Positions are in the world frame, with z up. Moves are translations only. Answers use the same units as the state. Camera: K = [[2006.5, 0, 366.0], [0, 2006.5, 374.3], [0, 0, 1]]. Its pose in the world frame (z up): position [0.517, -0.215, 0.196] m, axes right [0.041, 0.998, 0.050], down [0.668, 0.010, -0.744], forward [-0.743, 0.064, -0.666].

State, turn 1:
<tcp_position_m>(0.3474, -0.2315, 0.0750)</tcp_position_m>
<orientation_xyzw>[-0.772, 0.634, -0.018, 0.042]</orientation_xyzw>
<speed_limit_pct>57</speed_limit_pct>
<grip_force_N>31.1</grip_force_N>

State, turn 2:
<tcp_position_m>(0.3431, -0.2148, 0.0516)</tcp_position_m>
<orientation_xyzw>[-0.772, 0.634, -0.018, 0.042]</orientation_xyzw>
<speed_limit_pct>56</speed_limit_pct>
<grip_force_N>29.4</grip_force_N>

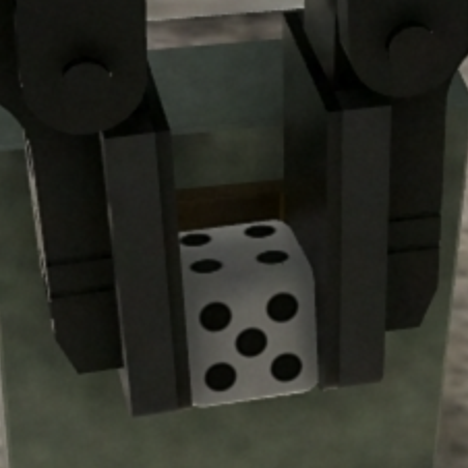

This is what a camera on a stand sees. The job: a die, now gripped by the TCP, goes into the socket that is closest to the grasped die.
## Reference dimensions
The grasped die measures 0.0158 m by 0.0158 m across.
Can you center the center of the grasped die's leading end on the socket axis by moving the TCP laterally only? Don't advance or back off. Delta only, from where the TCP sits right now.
(-0.0001, 0.0004, -0.0043)
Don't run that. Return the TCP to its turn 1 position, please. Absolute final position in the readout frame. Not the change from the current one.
(0.3474, -0.2315, 0.0750)
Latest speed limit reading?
56%
